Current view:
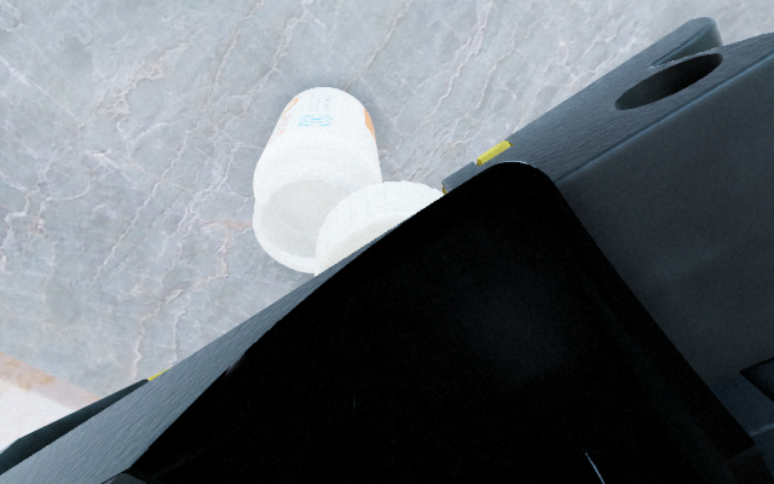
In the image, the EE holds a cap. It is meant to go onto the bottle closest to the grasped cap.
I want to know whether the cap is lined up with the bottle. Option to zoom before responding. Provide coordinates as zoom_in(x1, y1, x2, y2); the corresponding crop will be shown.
zoom_in(130, 54, 560, 484)
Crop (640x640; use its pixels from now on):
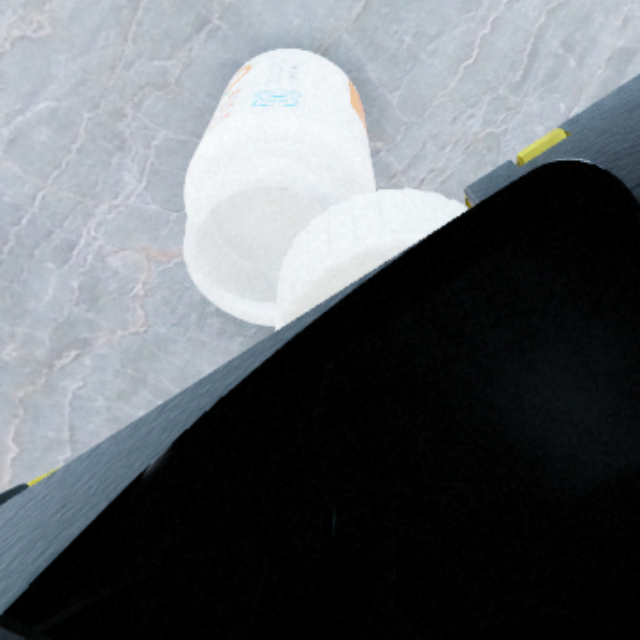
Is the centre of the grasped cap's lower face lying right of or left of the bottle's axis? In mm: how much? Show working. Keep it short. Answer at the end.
Leading end at (393, 290), bottle at (275, 259)
Gap along the axis ≈ 12.7 mm
Pushed straight on, it lands at (386, 253)
Its miss has a component of 111.2 px right
Scale that way ≈ 4.98 px/mm
Offset = 111.2 / 4.98 = 22.3 mm
Answer: right, 22.3 mm
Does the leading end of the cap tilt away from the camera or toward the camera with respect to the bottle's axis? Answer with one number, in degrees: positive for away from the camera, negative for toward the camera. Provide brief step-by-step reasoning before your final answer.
If it were straight, the cap would be seen about 37° from end-on
It's seen about 38° from end-on
Its tail end leans 38 - 37 = 1° away from the camera, so its leading end points toward the camera
Answer: -1
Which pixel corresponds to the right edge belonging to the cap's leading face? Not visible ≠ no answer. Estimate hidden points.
(503, 286)
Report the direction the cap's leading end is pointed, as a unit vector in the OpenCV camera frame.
[-0.10, -0.58, 0.81]
